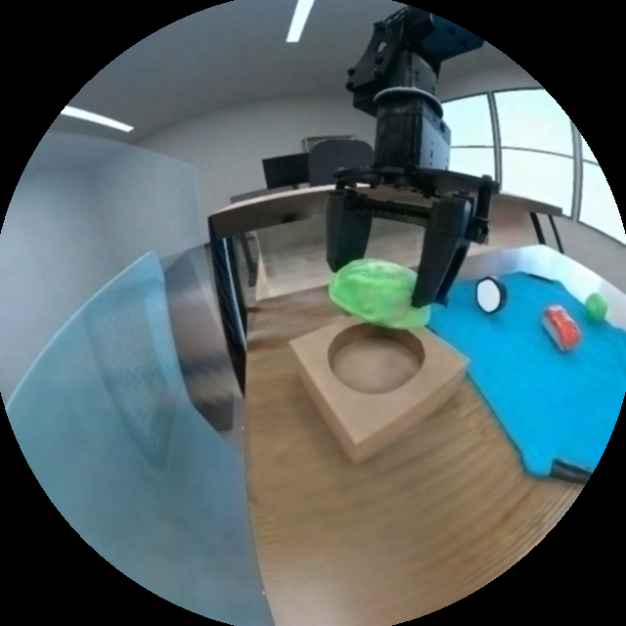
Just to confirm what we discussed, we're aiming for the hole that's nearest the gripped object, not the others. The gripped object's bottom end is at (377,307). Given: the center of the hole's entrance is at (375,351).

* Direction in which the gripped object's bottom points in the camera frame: [-0.21, 0.91, 0.36]
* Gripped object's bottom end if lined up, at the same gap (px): (377,315)
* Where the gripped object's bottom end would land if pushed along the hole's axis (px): (376,343)

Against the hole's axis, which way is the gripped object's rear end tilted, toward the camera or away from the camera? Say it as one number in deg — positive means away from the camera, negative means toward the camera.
17

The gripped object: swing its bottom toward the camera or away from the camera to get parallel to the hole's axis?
Away

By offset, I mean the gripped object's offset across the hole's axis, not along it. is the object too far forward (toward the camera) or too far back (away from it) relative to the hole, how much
too far back, 8 mm

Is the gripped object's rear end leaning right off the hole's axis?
Yes

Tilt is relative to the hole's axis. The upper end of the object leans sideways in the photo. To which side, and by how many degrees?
Right, 16°
